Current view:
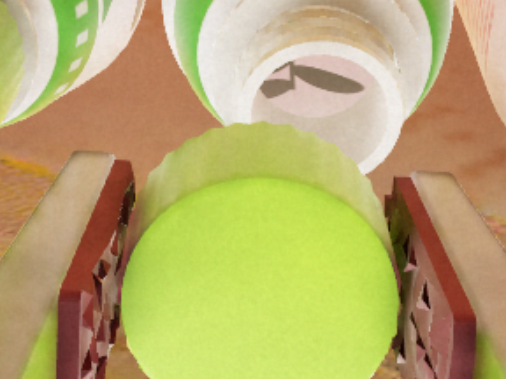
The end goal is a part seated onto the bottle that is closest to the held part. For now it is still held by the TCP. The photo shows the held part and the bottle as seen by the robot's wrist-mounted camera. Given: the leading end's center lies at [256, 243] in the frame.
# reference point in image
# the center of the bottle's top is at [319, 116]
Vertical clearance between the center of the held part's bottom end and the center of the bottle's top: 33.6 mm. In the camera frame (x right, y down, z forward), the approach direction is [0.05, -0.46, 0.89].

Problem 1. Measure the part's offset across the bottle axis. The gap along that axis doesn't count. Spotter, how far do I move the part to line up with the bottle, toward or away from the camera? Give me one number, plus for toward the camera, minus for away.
-0.7 mm
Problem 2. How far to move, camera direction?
0.7 mm away from the camera.
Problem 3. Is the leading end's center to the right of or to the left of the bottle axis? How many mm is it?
9.0 mm left
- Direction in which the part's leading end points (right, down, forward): [0.03, -0.30, 0.95]
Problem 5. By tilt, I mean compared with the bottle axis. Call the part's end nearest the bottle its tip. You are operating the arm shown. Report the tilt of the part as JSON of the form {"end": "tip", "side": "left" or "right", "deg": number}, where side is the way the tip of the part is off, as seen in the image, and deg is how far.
{"end": "tip", "side": "left", "deg": 2}
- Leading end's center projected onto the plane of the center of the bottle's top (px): [258, 114]
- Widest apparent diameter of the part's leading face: 260 px
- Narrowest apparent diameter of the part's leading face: 236 px
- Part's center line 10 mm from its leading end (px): [258, 281]
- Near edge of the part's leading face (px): [249, 120]
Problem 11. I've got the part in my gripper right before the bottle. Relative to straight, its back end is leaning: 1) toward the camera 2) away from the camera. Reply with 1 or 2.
1
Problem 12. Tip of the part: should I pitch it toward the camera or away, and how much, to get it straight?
Toward, 10°
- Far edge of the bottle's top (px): [321, 187]
